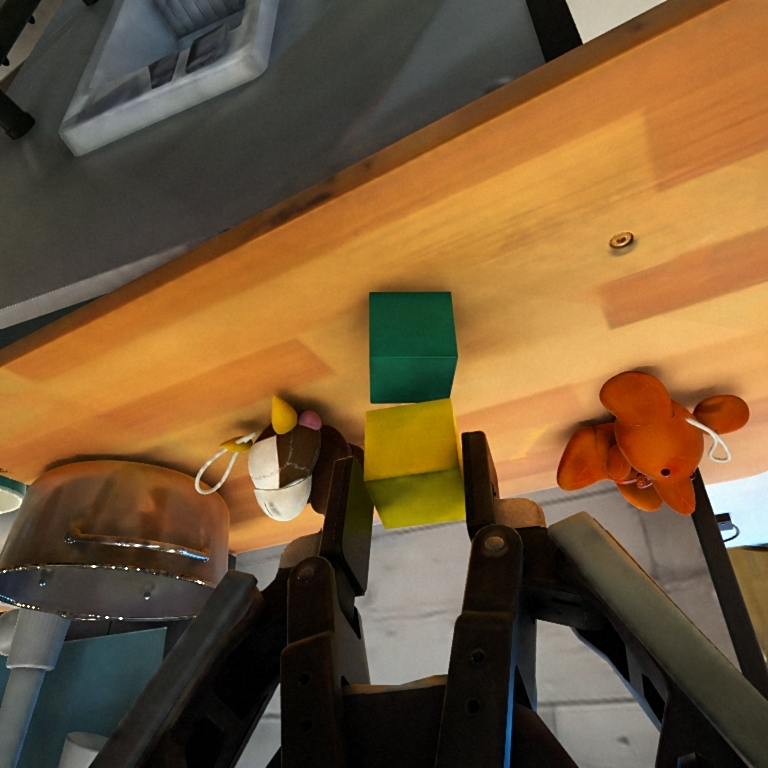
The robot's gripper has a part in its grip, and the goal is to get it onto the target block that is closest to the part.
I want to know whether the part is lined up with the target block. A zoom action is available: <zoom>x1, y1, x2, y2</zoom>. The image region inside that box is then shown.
<zoom>320, 320, 540, 540</zoom>
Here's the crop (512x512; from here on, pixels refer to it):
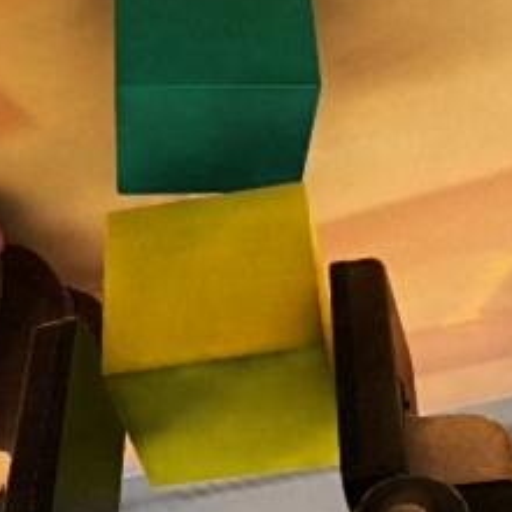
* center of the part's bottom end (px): [221, 258]
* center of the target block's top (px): [213, 145]
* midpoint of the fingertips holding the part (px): [215, 325]
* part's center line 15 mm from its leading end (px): [226, 339]
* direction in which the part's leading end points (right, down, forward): [-0.01, -0.71, 0.71]
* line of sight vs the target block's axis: 57°
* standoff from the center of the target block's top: 13.1 mm
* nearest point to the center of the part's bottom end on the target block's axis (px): [217, 221]
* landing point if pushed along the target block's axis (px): [218, 185]
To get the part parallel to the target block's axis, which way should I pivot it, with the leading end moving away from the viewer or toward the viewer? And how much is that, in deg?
toward, 12°
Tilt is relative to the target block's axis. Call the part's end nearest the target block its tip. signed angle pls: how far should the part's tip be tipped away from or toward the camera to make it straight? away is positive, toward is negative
-12°
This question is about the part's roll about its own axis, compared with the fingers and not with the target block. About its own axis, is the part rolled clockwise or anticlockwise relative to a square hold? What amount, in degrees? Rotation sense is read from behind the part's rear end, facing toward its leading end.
clockwise, 5°
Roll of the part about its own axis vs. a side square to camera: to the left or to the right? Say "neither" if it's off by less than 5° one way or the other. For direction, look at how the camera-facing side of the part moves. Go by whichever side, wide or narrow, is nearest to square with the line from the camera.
left
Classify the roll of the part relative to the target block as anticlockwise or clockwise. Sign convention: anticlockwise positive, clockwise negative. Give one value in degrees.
+13
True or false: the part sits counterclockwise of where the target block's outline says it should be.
True.
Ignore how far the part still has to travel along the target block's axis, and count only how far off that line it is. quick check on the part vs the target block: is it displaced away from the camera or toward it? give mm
away from the camera, 11.4 mm
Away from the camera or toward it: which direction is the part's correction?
Toward the camera.
